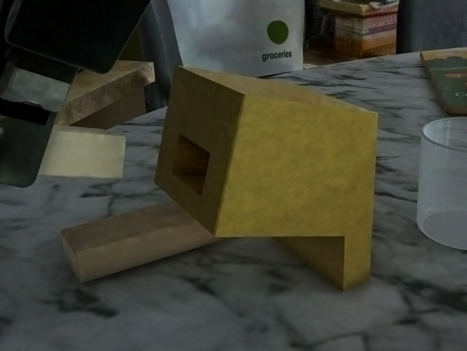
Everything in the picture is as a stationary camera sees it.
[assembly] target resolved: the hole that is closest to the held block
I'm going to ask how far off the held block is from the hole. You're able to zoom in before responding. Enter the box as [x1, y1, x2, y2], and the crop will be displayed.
[0, 60, 260, 320]
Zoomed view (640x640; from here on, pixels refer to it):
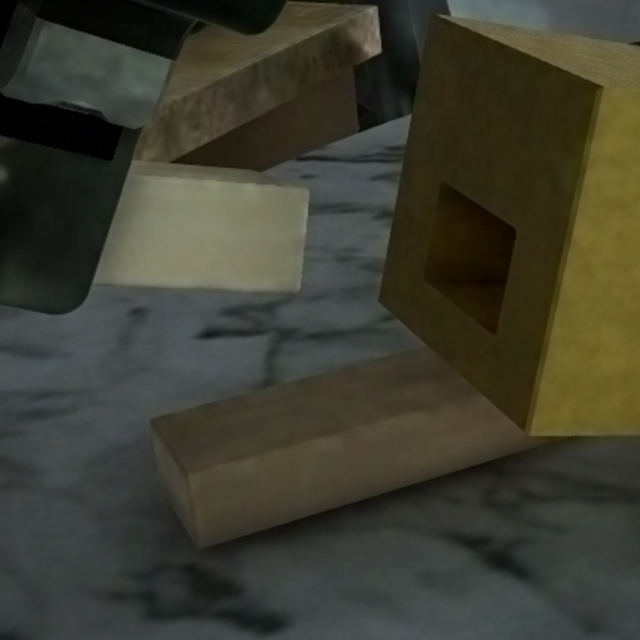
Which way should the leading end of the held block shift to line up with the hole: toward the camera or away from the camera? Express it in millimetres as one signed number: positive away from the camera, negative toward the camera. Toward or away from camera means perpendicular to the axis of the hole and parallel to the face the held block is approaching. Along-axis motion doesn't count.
-10.3
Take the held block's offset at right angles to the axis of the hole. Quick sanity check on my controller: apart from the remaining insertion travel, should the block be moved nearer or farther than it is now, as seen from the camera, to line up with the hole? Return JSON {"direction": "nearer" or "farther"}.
{"direction": "nearer"}
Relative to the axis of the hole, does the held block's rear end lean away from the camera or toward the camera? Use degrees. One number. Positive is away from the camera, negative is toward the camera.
1
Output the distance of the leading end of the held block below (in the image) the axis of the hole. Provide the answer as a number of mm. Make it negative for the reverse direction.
-1.9
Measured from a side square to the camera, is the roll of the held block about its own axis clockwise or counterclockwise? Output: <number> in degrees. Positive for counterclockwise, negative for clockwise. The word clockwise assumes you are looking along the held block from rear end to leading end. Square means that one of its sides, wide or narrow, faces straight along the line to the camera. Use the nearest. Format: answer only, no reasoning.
-7
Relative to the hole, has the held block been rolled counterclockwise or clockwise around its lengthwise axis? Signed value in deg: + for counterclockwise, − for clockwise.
9
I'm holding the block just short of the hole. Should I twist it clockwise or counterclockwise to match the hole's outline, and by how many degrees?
Clockwise, 9 degrees.
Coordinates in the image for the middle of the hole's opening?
[467, 255]
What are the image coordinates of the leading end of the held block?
[277, 229]
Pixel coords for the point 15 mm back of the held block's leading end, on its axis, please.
[172, 222]
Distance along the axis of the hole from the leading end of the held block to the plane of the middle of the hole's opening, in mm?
25.5 mm
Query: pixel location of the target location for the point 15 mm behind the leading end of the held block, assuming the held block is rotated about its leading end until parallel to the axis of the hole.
[173, 222]
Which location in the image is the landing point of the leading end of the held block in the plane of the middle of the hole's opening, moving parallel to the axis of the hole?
[437, 240]
